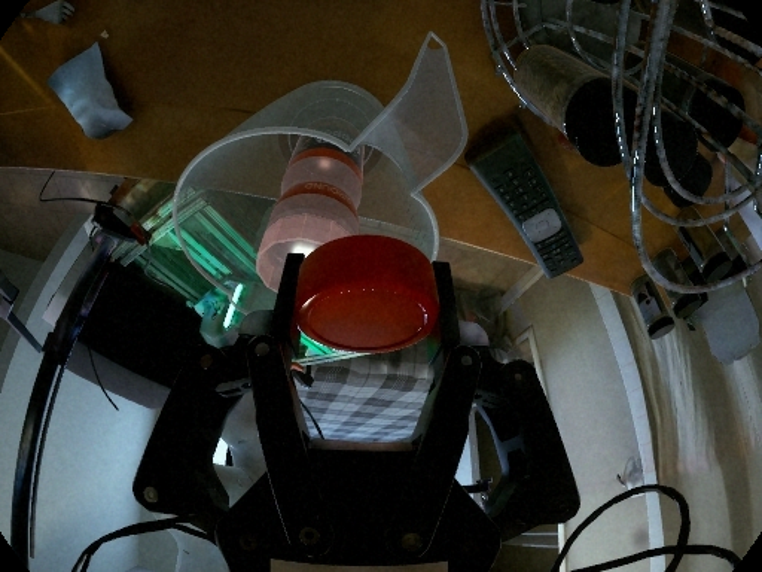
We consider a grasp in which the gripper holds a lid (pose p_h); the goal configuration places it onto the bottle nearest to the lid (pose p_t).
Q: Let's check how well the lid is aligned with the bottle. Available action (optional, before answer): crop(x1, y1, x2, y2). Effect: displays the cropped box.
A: crop(160, 40, 610, 490)
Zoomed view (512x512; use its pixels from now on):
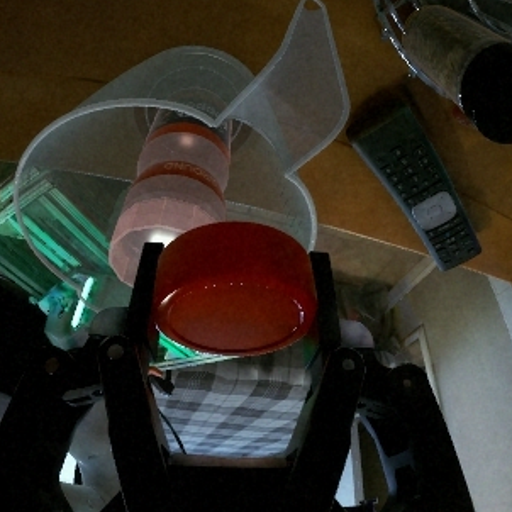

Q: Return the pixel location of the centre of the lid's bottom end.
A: (233, 276)

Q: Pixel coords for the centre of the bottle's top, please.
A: (163, 266)

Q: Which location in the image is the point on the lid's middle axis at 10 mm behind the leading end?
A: (233, 299)

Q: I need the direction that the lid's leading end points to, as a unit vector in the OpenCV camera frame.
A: [-0.03, -0.80, 0.61]

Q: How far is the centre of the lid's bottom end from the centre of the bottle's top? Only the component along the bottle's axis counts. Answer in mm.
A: 14.2 mm

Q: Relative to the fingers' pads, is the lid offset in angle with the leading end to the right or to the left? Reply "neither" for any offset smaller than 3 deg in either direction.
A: neither

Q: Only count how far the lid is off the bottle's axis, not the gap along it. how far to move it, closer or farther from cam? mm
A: farther, 17.7 mm

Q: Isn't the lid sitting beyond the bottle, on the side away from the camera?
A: No
